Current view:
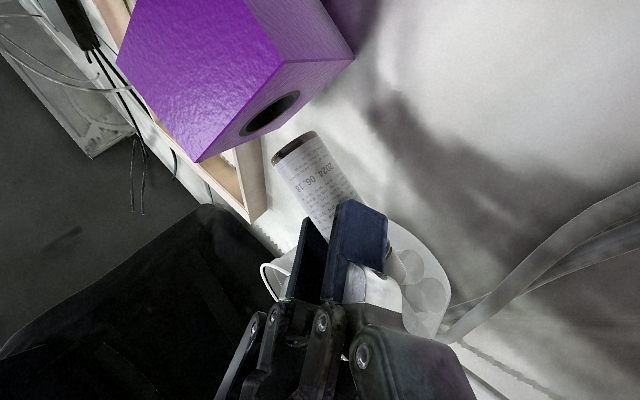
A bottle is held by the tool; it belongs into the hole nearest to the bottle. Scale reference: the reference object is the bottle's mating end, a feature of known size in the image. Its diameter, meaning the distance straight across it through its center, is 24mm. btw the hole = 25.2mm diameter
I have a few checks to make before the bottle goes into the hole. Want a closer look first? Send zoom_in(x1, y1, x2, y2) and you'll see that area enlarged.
zoom_in(170, 60, 360, 250)
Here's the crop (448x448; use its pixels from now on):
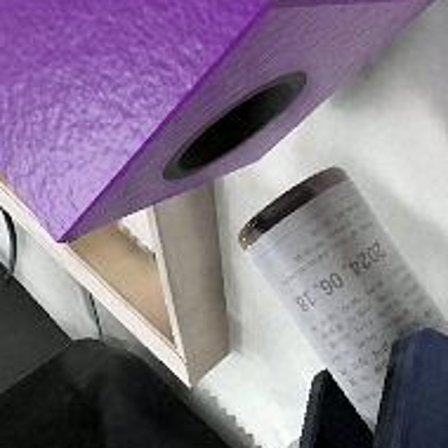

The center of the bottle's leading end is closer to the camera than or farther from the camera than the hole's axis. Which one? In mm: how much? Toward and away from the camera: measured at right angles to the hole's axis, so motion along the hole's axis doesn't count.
Farther, 3 mm

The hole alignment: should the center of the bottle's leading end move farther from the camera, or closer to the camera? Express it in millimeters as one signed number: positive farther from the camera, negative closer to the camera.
-3

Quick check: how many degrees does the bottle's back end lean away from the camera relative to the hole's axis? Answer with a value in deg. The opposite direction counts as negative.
-3

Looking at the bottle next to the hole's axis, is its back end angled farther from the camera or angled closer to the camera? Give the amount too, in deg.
Closer, 3°

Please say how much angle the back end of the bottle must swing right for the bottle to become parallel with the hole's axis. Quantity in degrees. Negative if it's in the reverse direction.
+1
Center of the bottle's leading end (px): (287,200)
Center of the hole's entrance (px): (236,128)
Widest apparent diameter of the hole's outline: 143 px
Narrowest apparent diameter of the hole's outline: 33 px
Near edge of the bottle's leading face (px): (281,192)
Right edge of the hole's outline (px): (294,86)
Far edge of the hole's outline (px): (244,140)
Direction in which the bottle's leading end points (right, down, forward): [-0.57, -0.82, -0.10]
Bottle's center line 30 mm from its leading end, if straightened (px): (380,331)
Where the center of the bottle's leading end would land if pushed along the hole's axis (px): (238,131)
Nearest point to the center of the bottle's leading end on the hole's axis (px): (286,199)
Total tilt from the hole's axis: 3°
